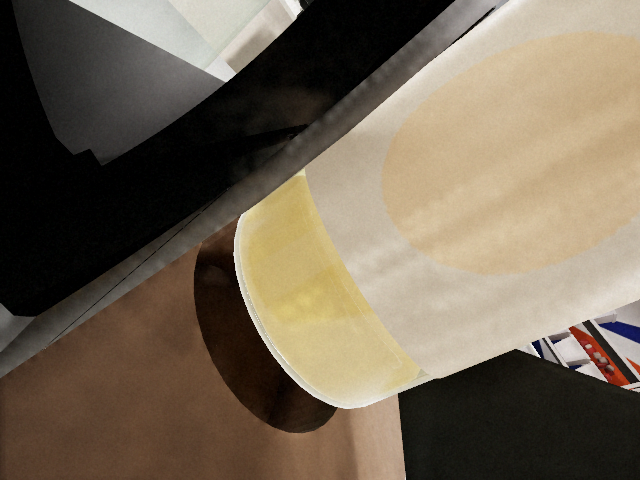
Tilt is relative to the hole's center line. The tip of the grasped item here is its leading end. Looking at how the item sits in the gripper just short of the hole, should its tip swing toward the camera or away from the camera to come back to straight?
Its tip should swing 3° away from the camera.
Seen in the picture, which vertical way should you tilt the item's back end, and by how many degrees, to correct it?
Down, 3°
